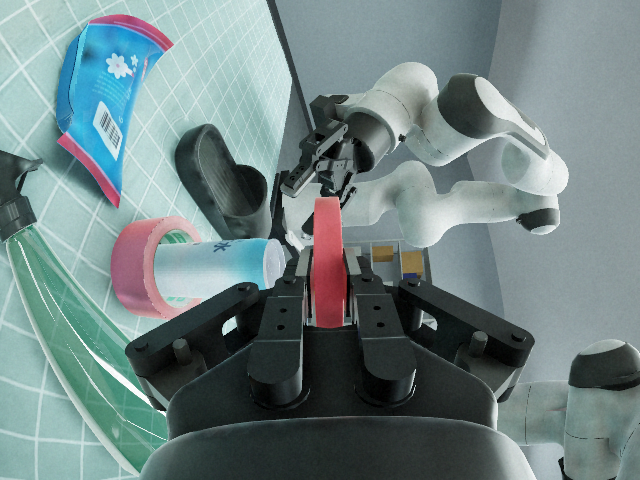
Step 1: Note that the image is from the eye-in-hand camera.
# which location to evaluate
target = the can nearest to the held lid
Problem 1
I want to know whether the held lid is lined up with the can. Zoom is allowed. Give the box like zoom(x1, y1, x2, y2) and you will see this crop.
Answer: zoom(180, 160, 430, 410)
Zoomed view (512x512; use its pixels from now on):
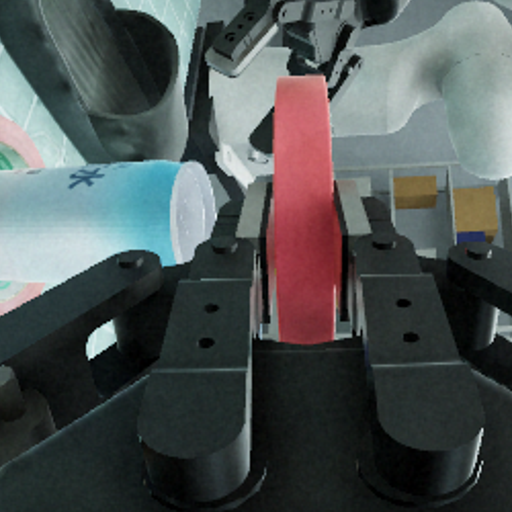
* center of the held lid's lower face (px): (282, 223)
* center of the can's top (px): (198, 222)
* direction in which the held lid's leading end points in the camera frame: [-1.00, 0.03, 0.03]
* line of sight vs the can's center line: 71°
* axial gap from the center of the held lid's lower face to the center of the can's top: 40.9 mm
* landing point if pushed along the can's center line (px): (166, 227)
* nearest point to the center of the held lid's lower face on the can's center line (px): (298, 219)
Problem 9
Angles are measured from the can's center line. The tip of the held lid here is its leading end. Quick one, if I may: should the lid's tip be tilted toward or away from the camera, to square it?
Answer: Away
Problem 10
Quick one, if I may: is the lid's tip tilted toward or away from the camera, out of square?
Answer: Toward
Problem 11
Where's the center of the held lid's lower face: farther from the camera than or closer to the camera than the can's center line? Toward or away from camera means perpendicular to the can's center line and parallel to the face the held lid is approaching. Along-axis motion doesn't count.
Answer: closer
